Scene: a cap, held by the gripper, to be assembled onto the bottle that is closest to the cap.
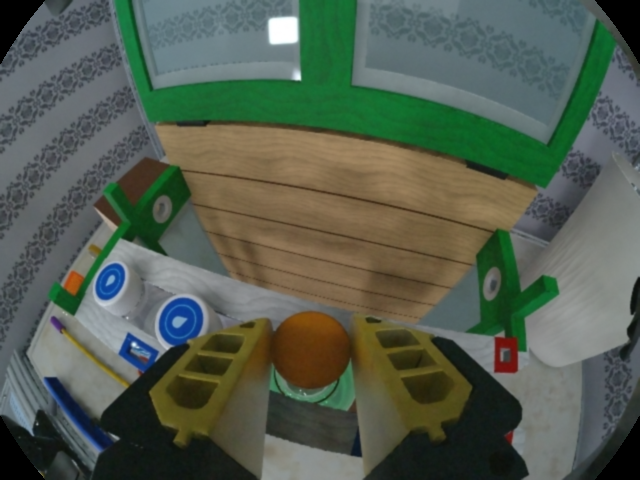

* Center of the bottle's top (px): (305, 369)
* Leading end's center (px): (311, 353)
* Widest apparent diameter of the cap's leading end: 75 px
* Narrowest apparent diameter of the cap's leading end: 71 px
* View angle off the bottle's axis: 8°
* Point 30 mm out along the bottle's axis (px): (301, 357)
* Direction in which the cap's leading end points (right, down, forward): [-0.02, 0.55, 0.84]

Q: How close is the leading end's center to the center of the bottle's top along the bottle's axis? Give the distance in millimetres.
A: Hard to tell from nearly end-on: probably 0 to 8 mm. A side view would settle it.
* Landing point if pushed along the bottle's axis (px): (311, 354)

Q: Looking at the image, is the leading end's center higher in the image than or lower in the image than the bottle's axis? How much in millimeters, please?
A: 6.7 mm higher

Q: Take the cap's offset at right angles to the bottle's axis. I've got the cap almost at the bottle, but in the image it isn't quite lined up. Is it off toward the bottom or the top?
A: top
